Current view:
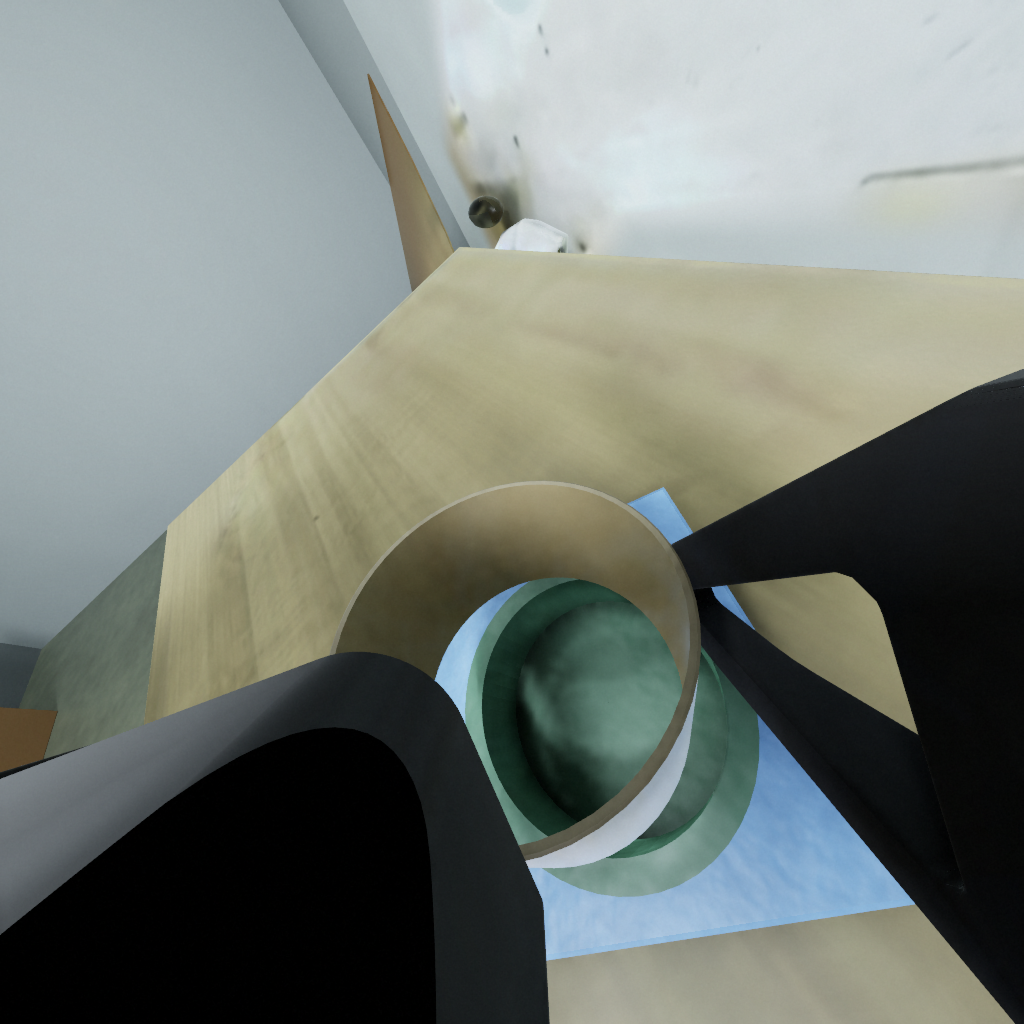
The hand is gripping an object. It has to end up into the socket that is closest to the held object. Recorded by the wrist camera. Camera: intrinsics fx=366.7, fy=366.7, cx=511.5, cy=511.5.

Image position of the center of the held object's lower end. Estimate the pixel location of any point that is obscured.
(545, 685)

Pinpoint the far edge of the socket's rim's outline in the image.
(489, 657)

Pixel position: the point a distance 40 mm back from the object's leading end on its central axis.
(504, 625)

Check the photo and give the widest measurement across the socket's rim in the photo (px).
283 px

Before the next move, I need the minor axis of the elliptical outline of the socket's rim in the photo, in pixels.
241 px

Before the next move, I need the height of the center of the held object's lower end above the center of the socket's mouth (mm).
18 mm

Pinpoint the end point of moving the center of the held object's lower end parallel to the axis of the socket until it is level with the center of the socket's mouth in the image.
(565, 692)

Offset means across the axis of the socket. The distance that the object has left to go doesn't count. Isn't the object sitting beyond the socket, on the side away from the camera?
Yes

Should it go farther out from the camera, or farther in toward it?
Farther in toward the camera, 7 mm.

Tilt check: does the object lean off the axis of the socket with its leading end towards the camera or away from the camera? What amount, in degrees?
Away, 4 deg

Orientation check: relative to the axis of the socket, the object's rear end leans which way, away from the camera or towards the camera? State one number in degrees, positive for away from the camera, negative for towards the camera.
-4
